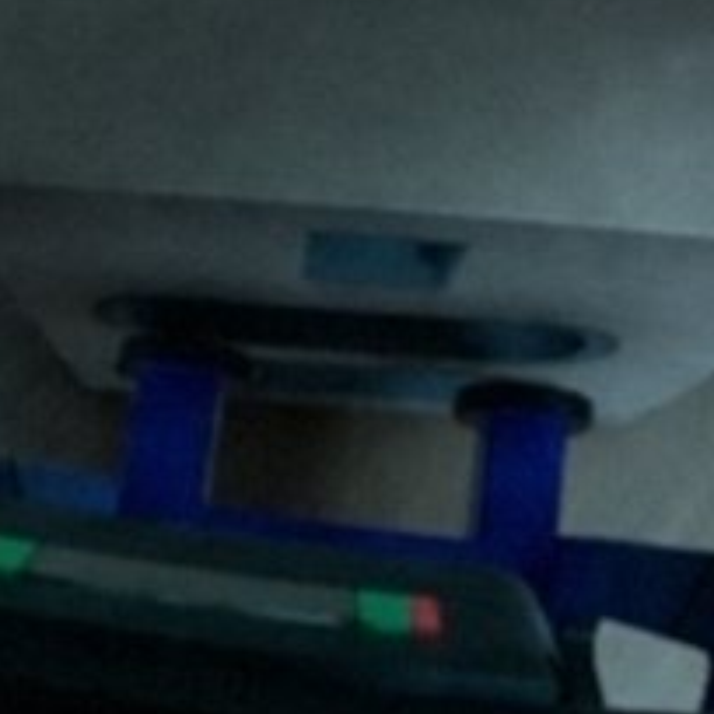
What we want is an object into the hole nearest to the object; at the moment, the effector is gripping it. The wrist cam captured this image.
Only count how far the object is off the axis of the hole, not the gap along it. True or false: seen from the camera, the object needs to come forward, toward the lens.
False

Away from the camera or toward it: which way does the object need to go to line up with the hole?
away

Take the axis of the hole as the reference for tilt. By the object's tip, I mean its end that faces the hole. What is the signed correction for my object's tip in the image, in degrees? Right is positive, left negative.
-4°

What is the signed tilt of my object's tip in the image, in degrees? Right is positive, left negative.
4°

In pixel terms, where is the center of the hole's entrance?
[358, 333]

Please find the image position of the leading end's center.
[356, 377]

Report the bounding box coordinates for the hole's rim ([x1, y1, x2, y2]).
[126, 299, 585, 362]

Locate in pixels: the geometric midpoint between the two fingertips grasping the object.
[330, 582]

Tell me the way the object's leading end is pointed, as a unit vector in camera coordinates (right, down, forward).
[0.14, -0.95, 0.29]

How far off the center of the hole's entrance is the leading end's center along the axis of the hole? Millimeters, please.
10 mm

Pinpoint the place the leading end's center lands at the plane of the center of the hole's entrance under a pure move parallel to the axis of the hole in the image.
[360, 313]

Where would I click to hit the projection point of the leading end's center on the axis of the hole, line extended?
[354, 393]

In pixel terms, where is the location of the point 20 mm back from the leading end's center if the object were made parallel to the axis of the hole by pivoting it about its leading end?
[348, 508]
